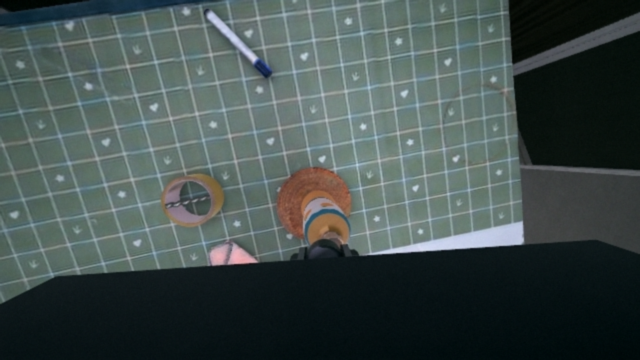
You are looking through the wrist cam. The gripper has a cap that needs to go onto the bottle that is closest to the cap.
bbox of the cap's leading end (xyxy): [307, 238, 340, 268]
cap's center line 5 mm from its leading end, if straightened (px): (324, 256)
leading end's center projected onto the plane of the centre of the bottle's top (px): (319, 235)

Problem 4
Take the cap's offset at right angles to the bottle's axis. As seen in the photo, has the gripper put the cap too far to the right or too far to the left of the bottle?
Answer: It has put it too far to the left.

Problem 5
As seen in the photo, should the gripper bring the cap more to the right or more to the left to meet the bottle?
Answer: It should bring it more to the right.
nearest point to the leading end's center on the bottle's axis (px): (341, 267)
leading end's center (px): (324, 253)
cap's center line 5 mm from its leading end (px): (324, 256)
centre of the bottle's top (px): (333, 246)
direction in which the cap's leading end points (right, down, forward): [-0.03, -0.14, 0.99]
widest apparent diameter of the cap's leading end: 33 px
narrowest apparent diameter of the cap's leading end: 30 px

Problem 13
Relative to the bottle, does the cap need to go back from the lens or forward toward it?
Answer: Back from the lens, 17.9 mm.

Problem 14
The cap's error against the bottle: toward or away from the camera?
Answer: Toward
